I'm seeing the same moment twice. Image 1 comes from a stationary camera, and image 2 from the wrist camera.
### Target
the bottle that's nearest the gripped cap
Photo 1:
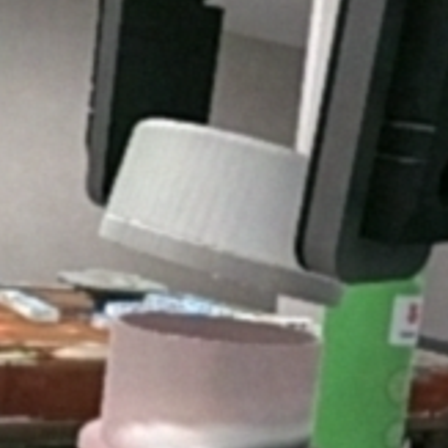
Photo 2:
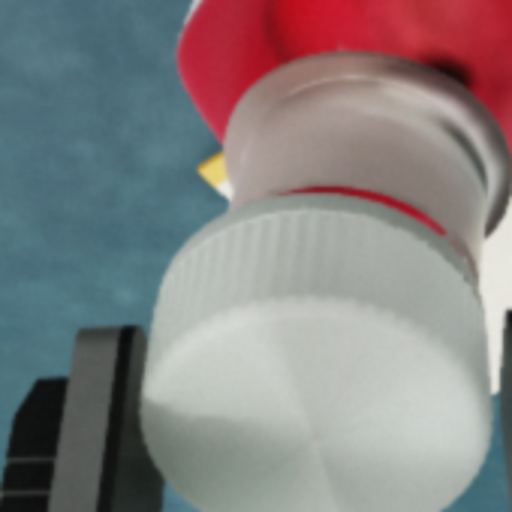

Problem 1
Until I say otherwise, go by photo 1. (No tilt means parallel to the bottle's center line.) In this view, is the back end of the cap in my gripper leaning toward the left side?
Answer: No
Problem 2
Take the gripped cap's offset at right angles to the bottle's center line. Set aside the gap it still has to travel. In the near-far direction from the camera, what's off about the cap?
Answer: It's too far from the camera.
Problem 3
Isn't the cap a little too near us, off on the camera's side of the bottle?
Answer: No
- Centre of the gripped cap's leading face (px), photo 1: (216, 270)
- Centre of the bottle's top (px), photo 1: (216, 325)
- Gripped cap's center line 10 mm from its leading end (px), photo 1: (235, 211)
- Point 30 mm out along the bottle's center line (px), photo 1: (237, 139)
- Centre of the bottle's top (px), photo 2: (346, 279)
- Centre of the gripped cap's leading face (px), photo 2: (321, 327)
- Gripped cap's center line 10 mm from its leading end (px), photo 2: (319, 382)
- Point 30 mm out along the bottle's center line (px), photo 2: (311, 473)
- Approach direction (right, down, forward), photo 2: [0.14, -0.76, 0.63]
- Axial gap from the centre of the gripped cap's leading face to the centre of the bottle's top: 9 mm
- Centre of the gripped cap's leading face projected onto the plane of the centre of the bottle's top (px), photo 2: (331, 275)
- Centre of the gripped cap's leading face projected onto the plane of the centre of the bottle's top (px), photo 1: (210, 323)
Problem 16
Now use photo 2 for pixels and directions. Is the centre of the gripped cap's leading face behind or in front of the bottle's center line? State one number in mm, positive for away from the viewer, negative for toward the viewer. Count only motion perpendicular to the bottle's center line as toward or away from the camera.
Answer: 0
